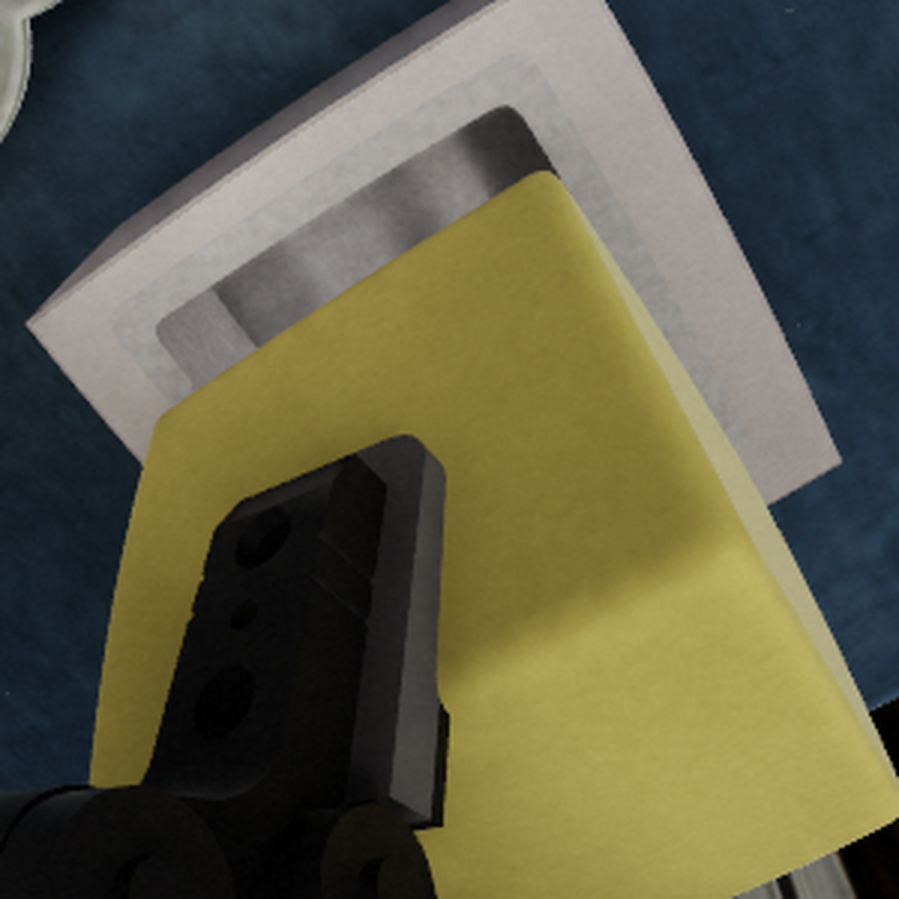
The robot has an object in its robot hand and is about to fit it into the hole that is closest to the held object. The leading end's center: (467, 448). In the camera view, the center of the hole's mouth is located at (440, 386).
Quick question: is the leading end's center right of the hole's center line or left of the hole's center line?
Right

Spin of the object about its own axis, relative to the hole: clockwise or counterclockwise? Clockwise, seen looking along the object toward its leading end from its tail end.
Counterclockwise

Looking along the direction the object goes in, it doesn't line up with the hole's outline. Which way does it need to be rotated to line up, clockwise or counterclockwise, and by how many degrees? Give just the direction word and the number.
clockwise 2

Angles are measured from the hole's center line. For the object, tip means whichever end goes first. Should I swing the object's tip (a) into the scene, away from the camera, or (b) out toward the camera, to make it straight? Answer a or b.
a

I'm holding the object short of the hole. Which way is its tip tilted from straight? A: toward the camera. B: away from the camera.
A

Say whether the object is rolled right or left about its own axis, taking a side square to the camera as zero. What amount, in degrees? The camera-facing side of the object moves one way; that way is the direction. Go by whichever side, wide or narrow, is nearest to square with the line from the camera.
25° left

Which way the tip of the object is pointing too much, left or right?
It points too much to the left.

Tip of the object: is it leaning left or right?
Left.
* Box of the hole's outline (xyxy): [147, 94, 712, 610]
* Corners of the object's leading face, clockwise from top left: (149, 416), (543, 155), (744, 468), (414, 644)
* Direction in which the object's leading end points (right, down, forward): [-0.11, -0.52, 0.84]
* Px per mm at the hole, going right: 5.6
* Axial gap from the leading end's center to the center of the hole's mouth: 22 mm
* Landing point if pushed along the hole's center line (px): (461, 386)
